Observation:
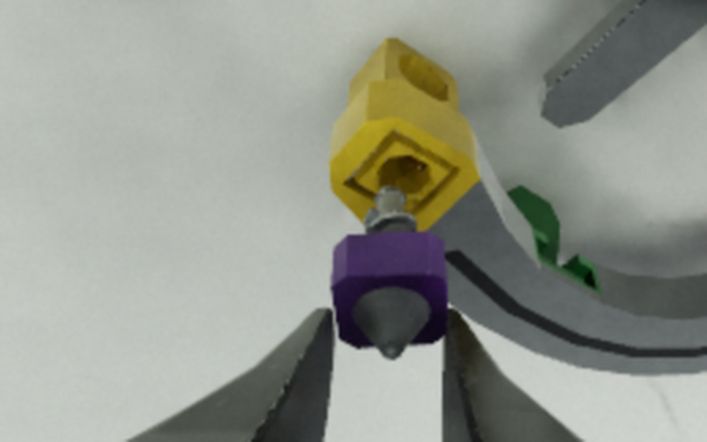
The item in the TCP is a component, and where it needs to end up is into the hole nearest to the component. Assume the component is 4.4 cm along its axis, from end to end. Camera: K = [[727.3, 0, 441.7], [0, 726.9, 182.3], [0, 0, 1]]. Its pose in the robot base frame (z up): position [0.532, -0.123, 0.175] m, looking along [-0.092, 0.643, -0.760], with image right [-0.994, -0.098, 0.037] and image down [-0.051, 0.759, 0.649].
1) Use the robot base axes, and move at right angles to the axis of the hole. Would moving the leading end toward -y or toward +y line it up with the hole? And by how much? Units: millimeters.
+y, 2.9 mm
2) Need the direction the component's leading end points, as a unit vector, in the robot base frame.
[0.02, 0.00, -1.00]
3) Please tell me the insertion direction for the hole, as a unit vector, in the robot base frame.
[0.00, 0.00, -1.00]
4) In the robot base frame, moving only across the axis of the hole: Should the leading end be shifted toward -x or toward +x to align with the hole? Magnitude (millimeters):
-x, 3.0 mm
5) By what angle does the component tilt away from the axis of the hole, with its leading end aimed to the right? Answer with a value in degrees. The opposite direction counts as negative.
-1
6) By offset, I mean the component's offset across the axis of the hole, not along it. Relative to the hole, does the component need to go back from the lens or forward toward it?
Back from the lens, 3.0 mm.
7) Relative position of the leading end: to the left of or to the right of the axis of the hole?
Left
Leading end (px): (390, 192)
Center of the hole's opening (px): (403, 177)
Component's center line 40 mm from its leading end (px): (391, 338)
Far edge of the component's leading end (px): (390, 203)
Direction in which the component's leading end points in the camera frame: [-0.06, -0.65, 0.76]
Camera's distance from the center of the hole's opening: 17.1 cm
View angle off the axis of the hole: 40 degrees
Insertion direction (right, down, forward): [-0.04, -0.65, 0.76]
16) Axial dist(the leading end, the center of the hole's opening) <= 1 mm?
No
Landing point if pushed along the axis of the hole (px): (391, 167)
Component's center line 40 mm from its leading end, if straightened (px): (386, 338)
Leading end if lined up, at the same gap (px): (403, 202)
